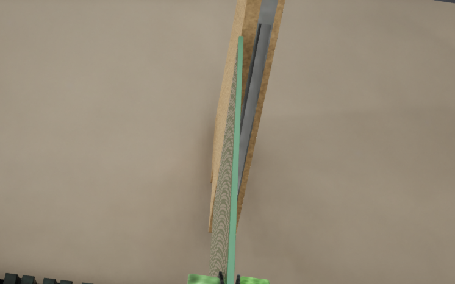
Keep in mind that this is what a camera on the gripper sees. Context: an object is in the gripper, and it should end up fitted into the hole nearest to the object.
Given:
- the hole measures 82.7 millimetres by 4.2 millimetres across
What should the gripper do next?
Move the object 7 mm right and 2 mm towards the camera. Then push it straight in.
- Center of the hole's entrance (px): [246, 124]
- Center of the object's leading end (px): [226, 130]
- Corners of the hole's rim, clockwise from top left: [259, 23], [271, 24], [235, 204], [225, 202]
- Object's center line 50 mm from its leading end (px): [220, 227]
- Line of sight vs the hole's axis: 37°
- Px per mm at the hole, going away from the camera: 2.2
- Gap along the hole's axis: 1 mm
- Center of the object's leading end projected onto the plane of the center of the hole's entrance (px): [227, 128]
